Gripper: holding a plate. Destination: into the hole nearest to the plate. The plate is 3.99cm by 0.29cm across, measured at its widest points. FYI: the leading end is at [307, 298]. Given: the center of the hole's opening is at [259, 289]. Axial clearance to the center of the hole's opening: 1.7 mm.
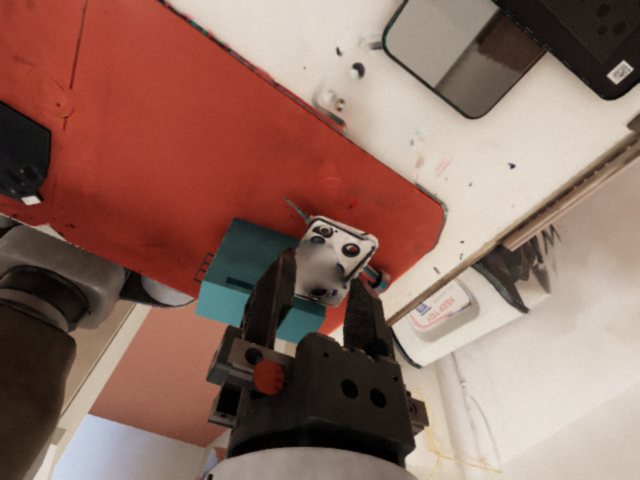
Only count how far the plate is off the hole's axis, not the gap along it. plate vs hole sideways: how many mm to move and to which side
29.1 mm, left
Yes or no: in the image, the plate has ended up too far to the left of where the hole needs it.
No
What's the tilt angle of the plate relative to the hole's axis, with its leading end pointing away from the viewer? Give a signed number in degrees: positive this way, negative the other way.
1
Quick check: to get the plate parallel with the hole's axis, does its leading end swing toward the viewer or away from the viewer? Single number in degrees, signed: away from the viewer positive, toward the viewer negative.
-1
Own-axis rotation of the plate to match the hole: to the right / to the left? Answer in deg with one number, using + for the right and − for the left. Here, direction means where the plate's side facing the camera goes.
-1
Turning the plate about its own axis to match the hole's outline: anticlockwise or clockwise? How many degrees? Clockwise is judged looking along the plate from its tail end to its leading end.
Clockwise, 1°
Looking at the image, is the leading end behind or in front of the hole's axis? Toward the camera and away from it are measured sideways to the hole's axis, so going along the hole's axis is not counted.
Behind
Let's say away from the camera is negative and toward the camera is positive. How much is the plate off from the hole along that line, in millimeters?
-8.2 mm
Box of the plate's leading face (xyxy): [280, 288, 333, 308]
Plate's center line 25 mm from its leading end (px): [322, 273]
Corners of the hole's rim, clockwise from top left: [227, 276], [292, 296], [291, 302], [225, 282]
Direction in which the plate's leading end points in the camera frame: [-0.37, 0.70, 0.62]
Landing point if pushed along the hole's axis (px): [306, 300]
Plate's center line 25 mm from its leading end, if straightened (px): [321, 273]
